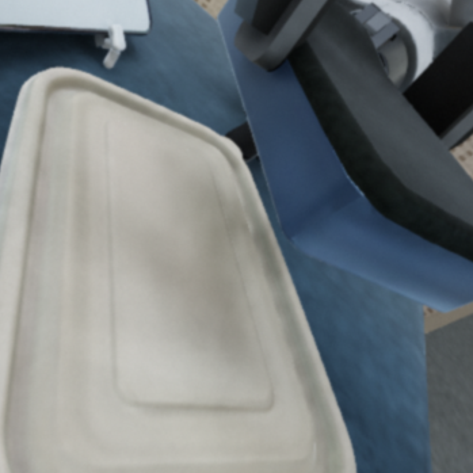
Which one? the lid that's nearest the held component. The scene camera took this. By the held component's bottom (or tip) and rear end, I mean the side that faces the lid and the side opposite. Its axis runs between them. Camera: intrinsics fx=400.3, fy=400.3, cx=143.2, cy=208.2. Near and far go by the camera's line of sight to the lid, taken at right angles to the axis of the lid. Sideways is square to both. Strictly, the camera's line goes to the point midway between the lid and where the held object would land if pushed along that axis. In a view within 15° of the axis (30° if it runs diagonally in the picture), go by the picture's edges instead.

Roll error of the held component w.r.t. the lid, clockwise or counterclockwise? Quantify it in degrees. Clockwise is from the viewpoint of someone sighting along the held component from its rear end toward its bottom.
5.2° clockwise
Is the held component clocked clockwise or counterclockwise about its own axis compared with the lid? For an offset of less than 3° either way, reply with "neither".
clockwise
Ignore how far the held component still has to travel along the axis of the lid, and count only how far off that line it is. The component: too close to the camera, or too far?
Too far
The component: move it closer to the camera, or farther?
Closer
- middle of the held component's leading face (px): [306, 132]
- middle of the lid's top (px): [179, 237]
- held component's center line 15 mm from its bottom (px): [347, 94]
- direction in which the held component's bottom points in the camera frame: [-0.51, 0.59, 0.63]
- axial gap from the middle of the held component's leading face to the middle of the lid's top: 54.2 mm
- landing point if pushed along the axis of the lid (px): [200, 233]
